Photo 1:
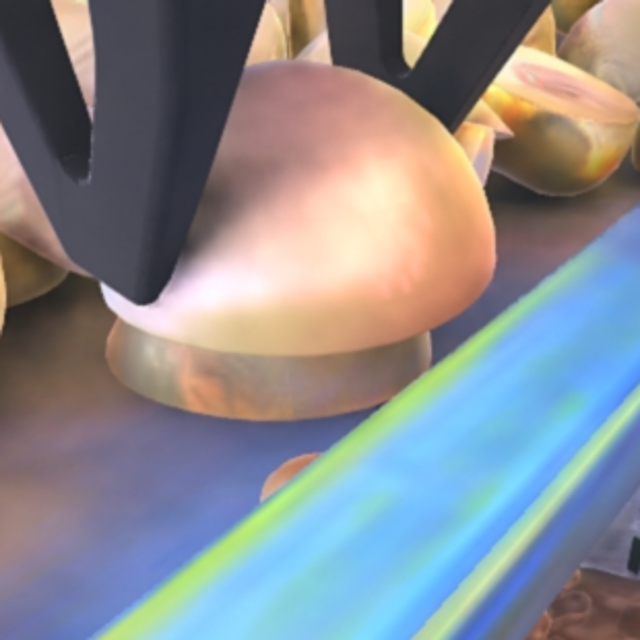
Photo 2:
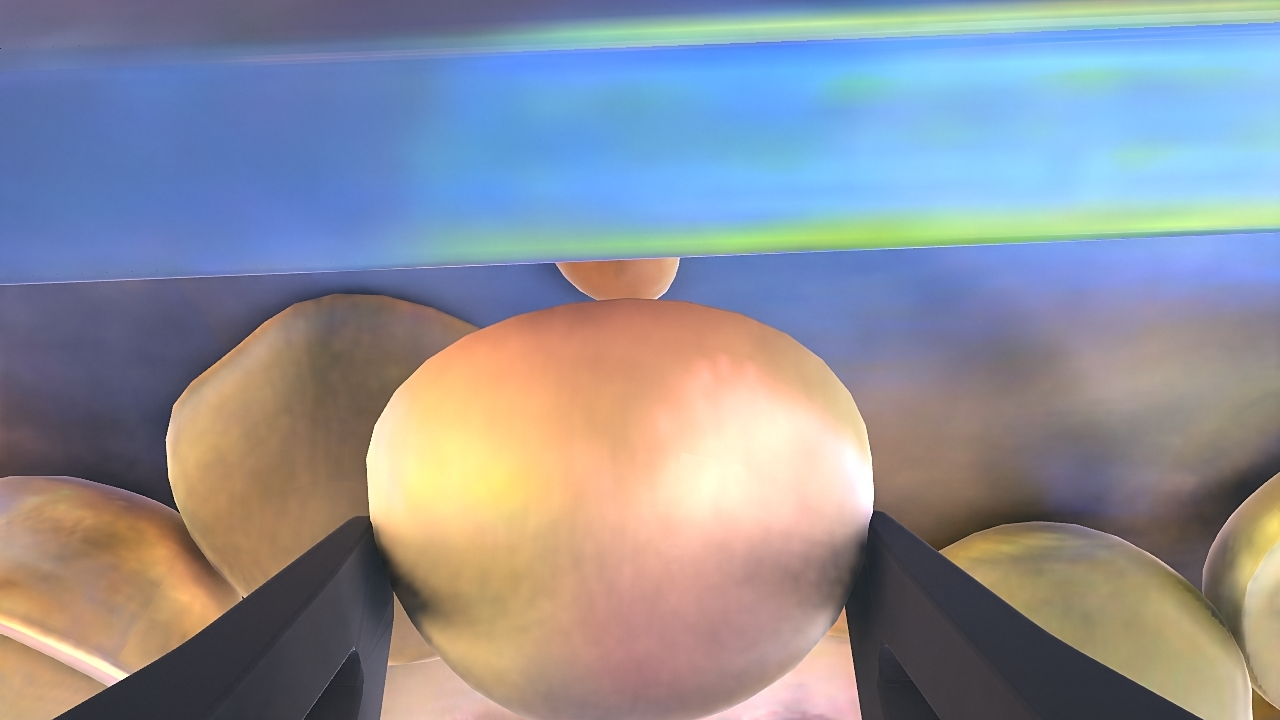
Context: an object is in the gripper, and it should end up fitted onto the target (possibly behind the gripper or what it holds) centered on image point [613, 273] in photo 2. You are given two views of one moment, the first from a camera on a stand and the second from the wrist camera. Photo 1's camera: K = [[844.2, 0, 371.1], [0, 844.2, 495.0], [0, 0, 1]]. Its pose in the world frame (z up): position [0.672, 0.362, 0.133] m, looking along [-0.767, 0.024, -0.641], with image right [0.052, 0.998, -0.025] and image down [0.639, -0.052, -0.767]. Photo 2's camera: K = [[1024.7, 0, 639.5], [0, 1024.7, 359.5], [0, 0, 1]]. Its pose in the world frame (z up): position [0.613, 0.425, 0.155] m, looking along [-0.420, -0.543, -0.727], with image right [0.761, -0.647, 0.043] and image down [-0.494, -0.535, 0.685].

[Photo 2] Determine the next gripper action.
It's lined up and straight, so push it straight on.
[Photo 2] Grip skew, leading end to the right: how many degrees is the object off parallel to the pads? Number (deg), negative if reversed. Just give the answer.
-0.4
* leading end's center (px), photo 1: (300, 263)
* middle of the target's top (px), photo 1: (324, 464)
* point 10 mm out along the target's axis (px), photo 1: (321, 416)
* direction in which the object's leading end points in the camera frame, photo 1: [0.02, 0.78, 0.63]
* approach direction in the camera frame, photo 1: [0.02, 0.77, 0.64]
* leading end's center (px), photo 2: (623, 485)
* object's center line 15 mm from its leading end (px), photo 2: (626, 600)
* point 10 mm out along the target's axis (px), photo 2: (614, 321)
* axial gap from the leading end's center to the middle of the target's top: 36.3 mm
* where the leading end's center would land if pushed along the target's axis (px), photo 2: (615, 281)
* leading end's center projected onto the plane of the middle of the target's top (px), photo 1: (317, 462)
